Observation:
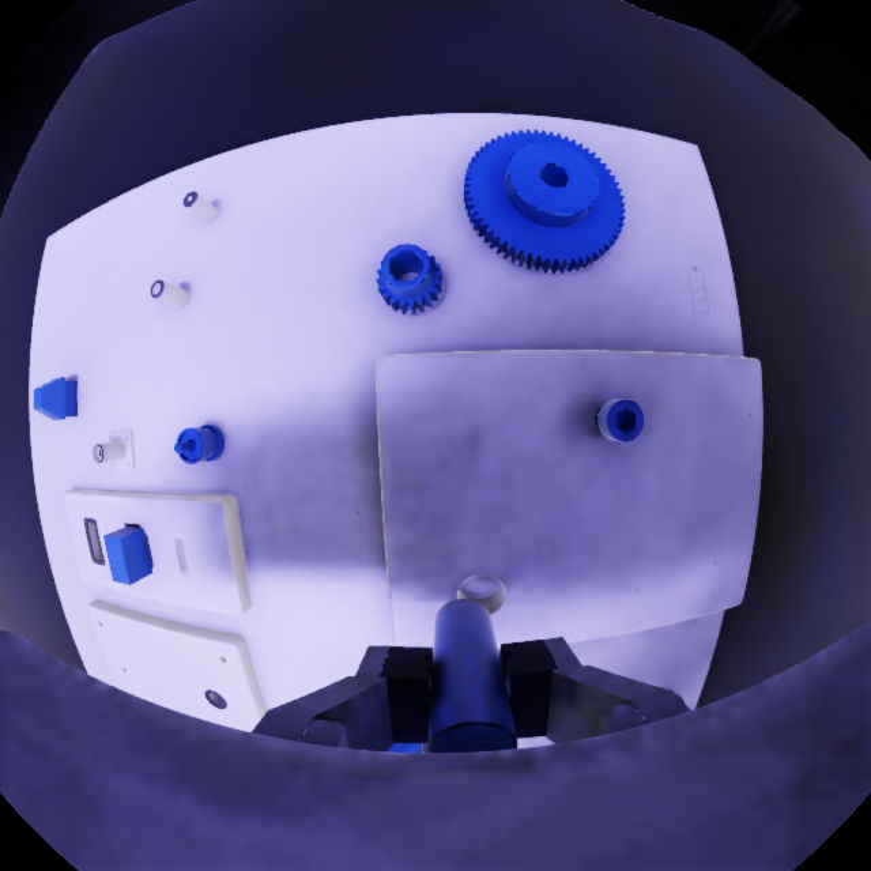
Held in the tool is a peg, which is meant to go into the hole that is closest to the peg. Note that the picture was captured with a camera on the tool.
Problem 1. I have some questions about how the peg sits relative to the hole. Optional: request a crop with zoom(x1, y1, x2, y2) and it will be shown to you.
zoom(330, 490, 670, 830)
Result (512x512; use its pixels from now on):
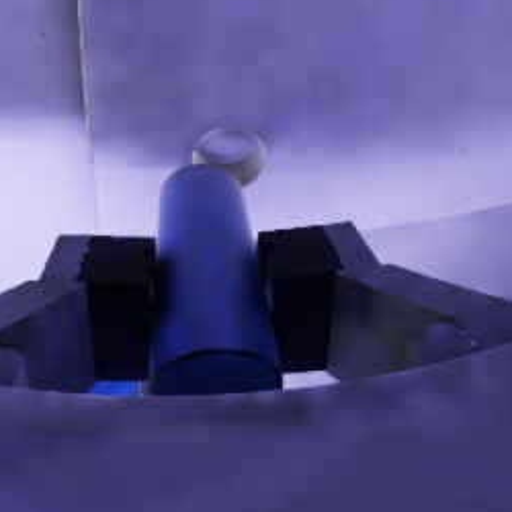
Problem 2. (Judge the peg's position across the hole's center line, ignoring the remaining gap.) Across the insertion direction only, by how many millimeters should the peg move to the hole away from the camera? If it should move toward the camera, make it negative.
+3.8 mm
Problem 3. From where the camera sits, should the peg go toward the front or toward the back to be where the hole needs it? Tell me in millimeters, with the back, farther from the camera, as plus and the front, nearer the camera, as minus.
+3.8 mm
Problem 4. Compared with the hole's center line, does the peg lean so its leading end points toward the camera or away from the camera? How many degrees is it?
0 degrees
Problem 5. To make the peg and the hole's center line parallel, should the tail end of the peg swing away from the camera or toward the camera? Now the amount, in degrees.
0 degrees
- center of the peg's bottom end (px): (201, 199)
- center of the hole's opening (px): (229, 159)
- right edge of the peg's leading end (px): (243, 193)
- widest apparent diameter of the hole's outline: 73 px
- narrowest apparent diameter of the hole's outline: 63 px
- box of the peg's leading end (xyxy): [158, 162, 243, 233]
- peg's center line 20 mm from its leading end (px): (205, 259)
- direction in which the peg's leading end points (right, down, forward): [0.03, -0.05, 1.00]
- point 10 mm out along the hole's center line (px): (232, 180)
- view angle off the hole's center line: 28 degrees
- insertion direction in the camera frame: [0.04, -0.06, 1.00]
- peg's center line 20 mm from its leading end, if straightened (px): (204, 260)
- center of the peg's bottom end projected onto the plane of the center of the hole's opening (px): (198, 148)
